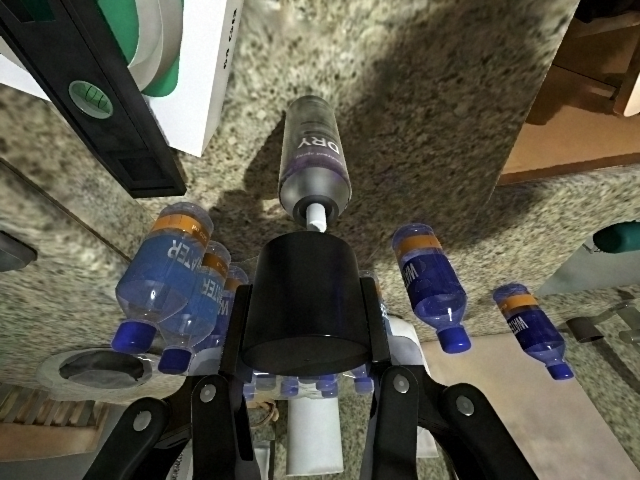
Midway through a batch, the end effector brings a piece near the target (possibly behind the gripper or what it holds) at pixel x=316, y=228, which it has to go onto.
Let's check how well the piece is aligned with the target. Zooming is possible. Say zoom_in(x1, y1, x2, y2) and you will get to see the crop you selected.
zoom_in(240, 190, 400, 350)
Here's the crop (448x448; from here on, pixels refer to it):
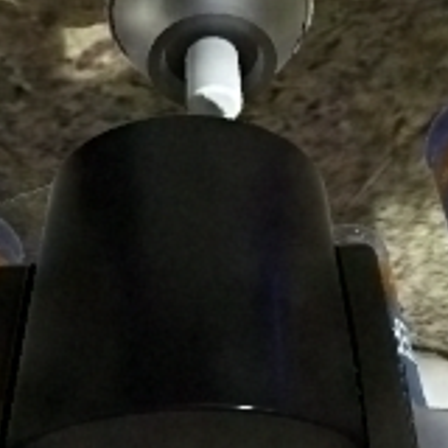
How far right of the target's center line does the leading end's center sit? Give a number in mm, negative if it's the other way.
-6.0
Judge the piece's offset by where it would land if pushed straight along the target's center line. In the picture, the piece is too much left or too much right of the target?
Too much left
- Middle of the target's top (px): [214, 108]
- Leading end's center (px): [189, 209]
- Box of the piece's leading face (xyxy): [49, 114, 326, 280]
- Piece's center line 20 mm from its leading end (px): [189, 305]
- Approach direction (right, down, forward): [-0.05, -0.74, 0.67]
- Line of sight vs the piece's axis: 54°
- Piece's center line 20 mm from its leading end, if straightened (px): [191, 305]
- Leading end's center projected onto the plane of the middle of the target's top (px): [187, 106]
